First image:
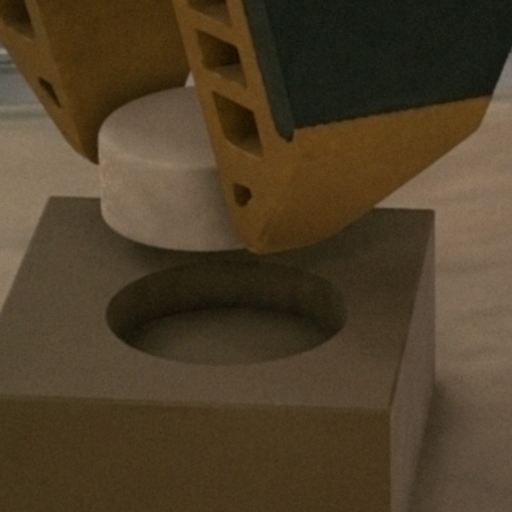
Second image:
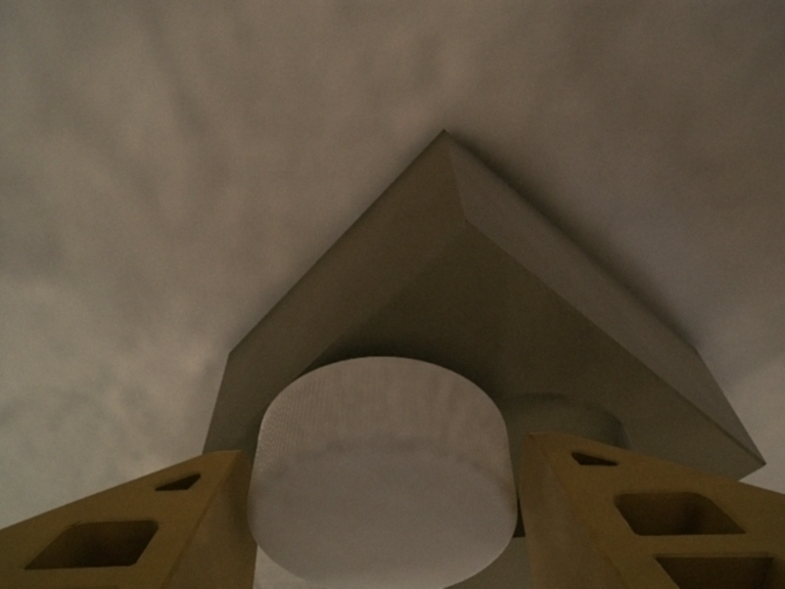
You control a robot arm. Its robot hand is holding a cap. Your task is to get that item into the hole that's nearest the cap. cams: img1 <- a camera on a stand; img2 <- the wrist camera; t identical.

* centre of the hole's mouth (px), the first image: (227, 311)
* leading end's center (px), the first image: (217, 204)
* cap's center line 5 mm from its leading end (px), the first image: (215, 174)
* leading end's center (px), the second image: (383, 446)
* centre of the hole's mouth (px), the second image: (521, 472)
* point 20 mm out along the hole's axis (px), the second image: (547, 586)
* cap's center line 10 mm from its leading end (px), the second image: (382, 505)
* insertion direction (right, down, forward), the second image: [-0.03, -0.58, 0.81]
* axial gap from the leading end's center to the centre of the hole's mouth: 6 mm
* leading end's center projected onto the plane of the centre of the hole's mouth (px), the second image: (383, 417)
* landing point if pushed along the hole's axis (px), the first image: (218, 238)

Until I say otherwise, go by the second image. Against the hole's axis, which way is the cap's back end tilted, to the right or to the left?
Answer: left

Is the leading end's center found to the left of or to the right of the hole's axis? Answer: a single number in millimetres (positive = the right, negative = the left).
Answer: -21

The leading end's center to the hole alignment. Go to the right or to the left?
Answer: right

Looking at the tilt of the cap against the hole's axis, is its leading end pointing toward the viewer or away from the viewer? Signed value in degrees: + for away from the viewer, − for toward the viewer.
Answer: -0.8

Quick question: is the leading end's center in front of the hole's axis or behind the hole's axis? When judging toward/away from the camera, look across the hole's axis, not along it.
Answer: in front
